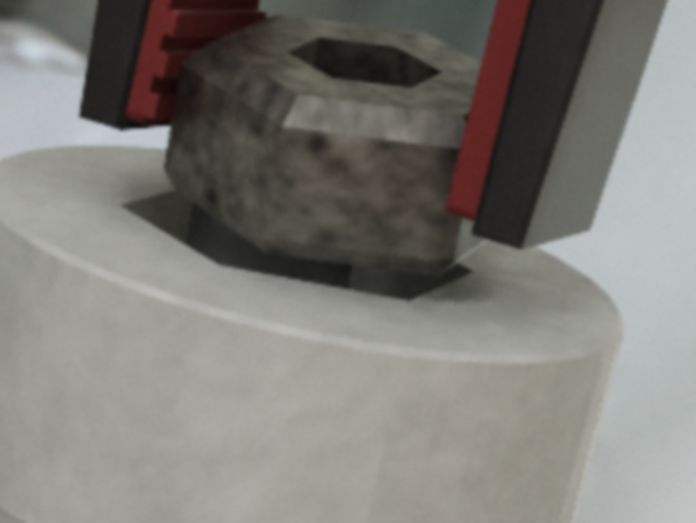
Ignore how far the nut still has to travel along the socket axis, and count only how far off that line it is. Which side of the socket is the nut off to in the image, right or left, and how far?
Right, 3.3 mm

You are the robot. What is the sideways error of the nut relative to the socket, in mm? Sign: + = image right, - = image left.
+3.3 mm

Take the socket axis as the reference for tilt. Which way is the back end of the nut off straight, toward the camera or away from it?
Toward the camera, by 7°.

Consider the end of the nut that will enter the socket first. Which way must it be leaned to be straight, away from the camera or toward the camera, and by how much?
Toward the camera, 7°

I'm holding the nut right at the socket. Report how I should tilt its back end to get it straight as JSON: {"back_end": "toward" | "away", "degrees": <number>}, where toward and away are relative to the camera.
{"back_end": "away", "degrees": 7}

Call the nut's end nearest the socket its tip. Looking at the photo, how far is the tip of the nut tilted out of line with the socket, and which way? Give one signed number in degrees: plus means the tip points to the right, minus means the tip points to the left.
2°

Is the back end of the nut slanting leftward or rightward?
It slants leftward.
